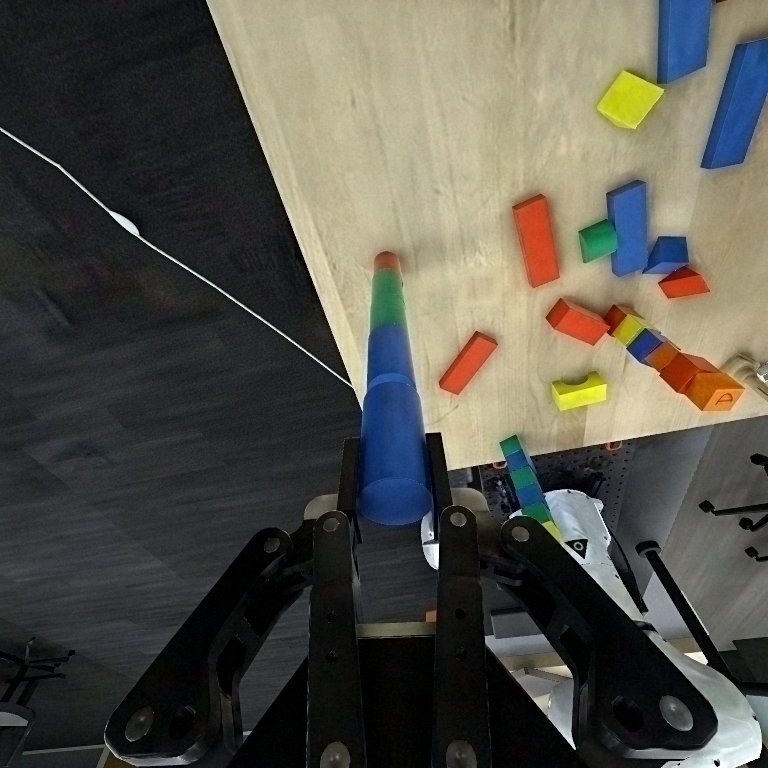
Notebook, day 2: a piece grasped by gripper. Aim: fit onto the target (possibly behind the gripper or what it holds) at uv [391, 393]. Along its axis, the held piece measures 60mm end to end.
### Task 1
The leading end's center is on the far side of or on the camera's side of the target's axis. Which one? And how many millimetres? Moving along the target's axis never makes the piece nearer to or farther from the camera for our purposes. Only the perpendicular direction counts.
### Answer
Camera's side, 13 mm
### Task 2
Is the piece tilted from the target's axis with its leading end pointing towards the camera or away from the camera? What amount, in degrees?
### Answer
Away, 1.1°
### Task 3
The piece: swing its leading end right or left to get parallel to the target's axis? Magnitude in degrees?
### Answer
Left, 0.9°
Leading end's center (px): (391, 403)
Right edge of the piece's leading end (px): (420, 402)
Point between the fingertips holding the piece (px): (394, 450)
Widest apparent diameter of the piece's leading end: 58 px
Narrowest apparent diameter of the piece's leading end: 44 px
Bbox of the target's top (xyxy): [366, 372, 416, 412]
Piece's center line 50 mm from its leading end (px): (394, 483)
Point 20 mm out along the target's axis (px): (393, 416)
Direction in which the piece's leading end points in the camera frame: [-0.01, -0.59, 0.80]
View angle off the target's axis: 39.1°
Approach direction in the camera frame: [-0.02, -0.61, 0.79]
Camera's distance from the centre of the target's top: 21.8 cm
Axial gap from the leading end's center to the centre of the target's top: 25 mm
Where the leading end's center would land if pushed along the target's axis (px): (390, 375)
